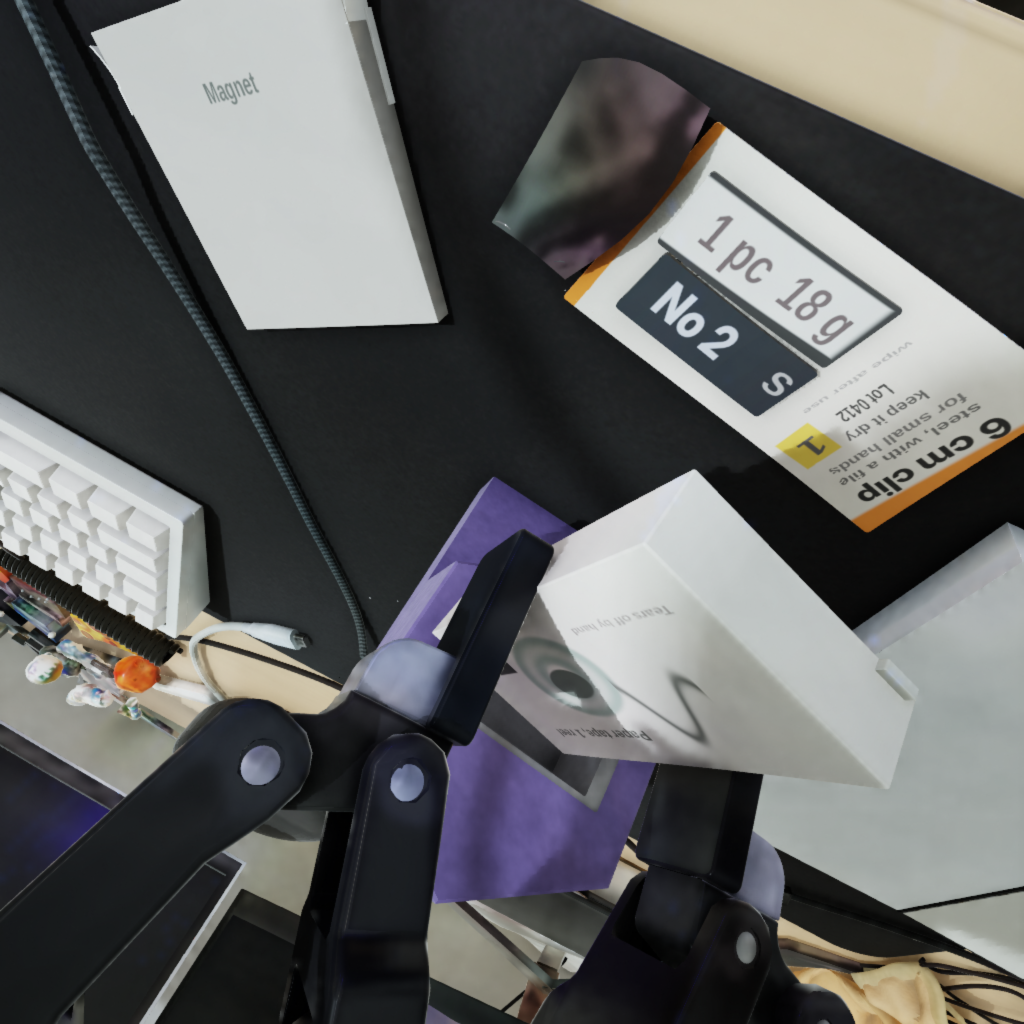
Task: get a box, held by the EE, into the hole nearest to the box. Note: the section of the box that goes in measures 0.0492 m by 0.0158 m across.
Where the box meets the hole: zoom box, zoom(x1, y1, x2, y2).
zoom(300, 330, 920, 950)
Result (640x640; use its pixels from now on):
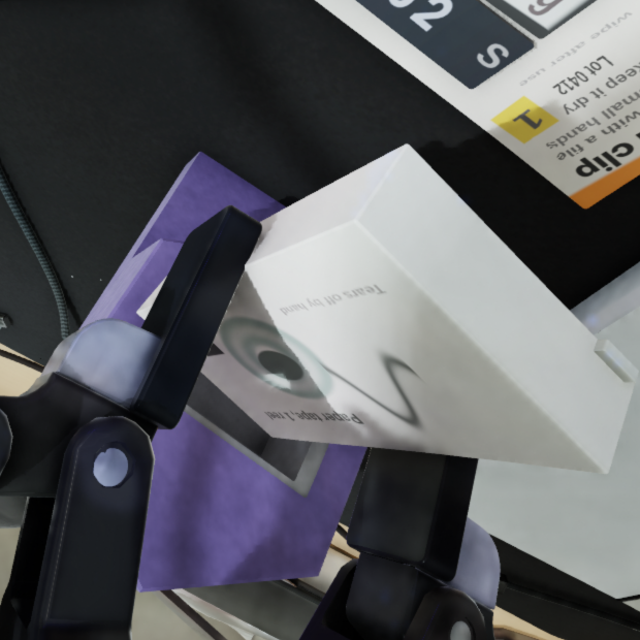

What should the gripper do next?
Twist the box 6° counterclockwise, as seen from its rear end. Move the box 13 mm down in the image and 7 mm away from the camera. Then slide it straight in.

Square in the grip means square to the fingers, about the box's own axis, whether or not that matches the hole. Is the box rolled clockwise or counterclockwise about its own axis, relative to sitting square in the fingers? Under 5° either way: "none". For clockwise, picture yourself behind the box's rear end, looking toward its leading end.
Clockwise
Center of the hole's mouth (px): (238, 401)
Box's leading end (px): (222, 352)
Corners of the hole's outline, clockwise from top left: (182, 321), (319, 423), (294, 482), (148, 377)
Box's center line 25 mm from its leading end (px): (267, 345)
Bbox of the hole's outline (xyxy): [148, 321, 319, 482]
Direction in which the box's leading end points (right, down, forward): [-0.41, 0.30, 0.86]

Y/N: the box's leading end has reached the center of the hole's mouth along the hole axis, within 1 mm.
No
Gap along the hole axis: 8 mm
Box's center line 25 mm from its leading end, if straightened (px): (268, 343)
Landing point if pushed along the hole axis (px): (209, 354)
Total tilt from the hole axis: 1°
